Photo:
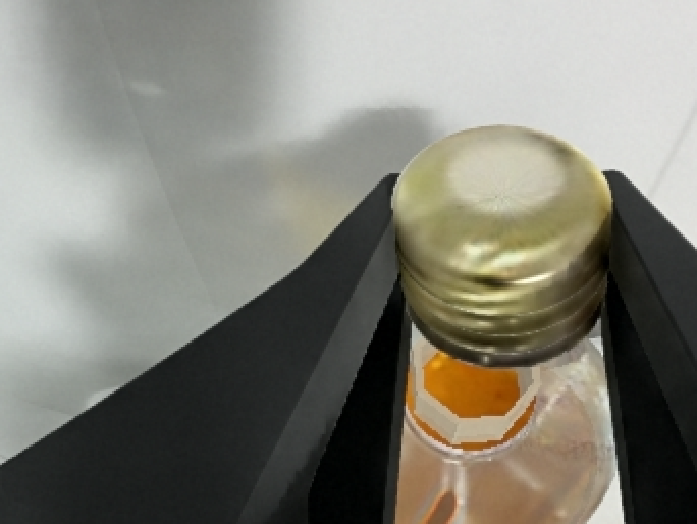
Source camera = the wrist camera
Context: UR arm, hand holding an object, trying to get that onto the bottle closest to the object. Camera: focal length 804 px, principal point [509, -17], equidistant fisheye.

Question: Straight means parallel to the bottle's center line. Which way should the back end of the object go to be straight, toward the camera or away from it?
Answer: Toward the camera, by 9°.
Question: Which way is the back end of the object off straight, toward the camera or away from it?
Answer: Away from the camera, by 9°.
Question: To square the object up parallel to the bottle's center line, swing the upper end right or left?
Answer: Right
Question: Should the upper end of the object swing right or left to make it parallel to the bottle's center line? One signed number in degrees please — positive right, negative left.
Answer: 10
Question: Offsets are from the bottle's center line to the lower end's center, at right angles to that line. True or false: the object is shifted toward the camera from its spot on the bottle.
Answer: False
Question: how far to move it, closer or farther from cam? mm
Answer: closer, 1.7 mm
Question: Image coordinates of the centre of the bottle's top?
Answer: [477, 366]
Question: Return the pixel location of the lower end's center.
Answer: [504, 282]
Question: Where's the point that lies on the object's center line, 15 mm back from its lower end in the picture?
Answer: [505, 214]
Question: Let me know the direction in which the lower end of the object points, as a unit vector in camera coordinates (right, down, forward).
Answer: [-0.01, 0.83, 0.55]
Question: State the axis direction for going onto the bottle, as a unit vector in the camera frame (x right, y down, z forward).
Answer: [-0.14, 0.71, 0.69]
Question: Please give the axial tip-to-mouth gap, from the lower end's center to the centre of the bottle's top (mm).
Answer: 34.1 mm
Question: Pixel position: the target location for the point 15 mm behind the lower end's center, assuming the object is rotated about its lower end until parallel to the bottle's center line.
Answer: [520, 234]
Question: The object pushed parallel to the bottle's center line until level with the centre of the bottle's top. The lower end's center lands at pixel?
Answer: [479, 358]
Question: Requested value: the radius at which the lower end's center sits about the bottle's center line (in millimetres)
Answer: 1.7 mm
